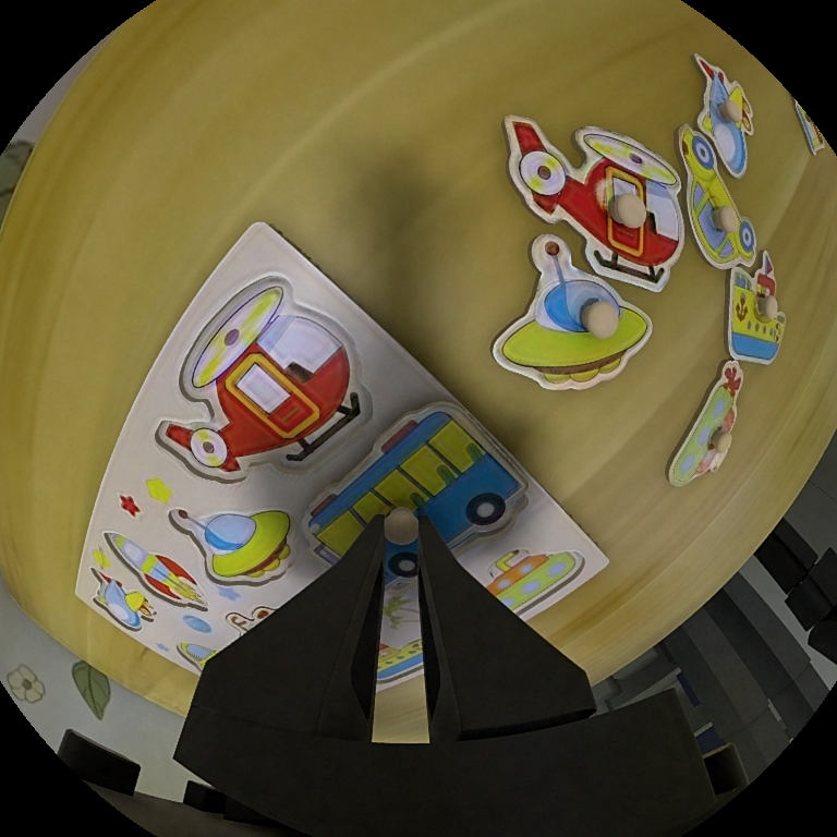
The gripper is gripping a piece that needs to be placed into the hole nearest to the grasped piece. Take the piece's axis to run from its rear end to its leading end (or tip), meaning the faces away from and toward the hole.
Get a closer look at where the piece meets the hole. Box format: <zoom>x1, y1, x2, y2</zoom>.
<zoom>170, 240, 580, 650</zoom>
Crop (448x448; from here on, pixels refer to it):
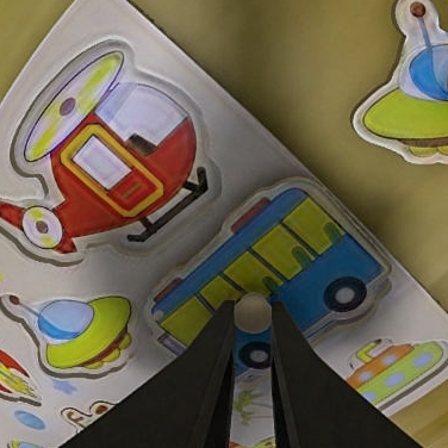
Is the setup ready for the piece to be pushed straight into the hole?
No. Tilt the piece's rear end 5 degrees right and 5 degrees away from the camera, pivoting on its leading end. Shift the piece 4.5 mm right and 15.2 mm away from the camera. Then slide it straight in.
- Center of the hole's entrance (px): [272, 323]
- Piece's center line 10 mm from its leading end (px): [254, 319]
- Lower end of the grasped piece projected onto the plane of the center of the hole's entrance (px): [254, 291]
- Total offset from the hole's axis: 15.9 mm
